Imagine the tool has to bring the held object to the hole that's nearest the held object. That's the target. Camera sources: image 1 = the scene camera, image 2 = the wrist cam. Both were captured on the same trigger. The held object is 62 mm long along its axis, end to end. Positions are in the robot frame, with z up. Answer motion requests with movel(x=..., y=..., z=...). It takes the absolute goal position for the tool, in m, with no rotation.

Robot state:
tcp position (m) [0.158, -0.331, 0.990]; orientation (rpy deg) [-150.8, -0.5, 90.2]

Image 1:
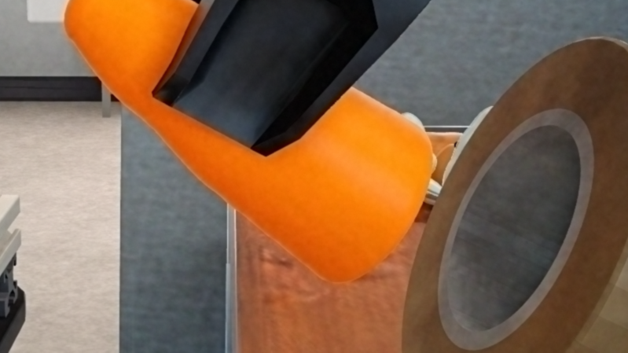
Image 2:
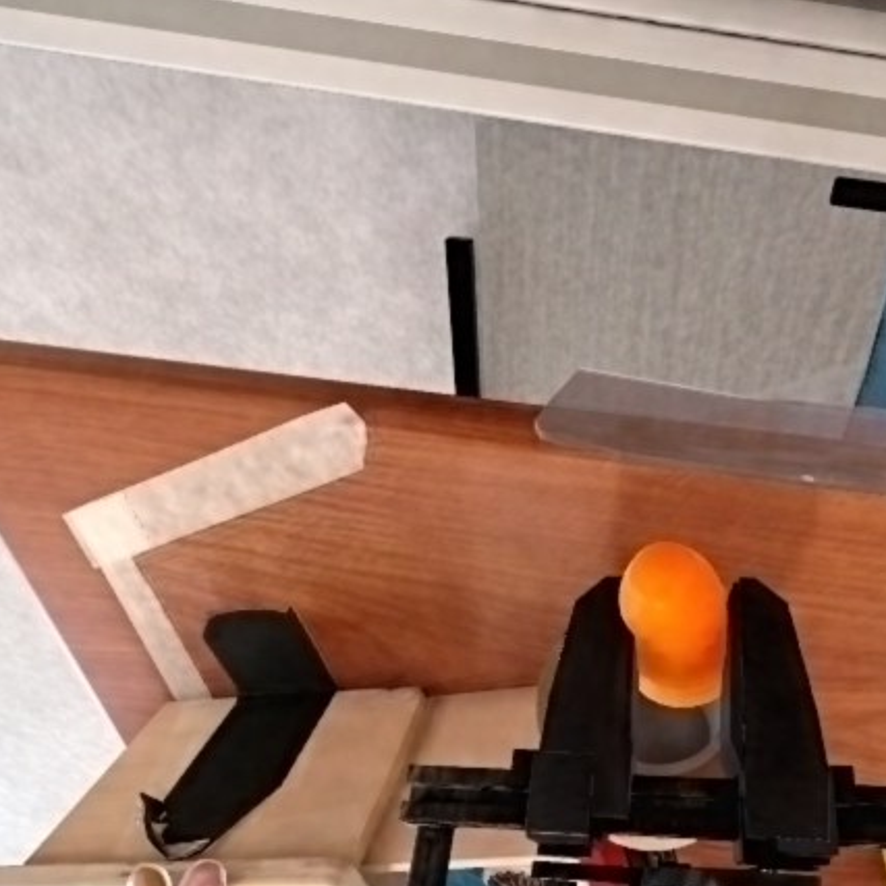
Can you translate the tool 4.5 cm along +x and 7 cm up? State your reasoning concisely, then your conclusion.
Now at [0.158, -0.331, 0.990]
Move by [0.045, 0.000, 0.070]
x: 0.158 + 0.045 = 0.203
y: -0.331 + 0.000 = -0.331
z: 0.990 + 0.070 = 1.060
So: movel(x=0.203, y=-0.331, z=1.060)
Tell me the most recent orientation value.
[-150.8, -0.5, 90.2]
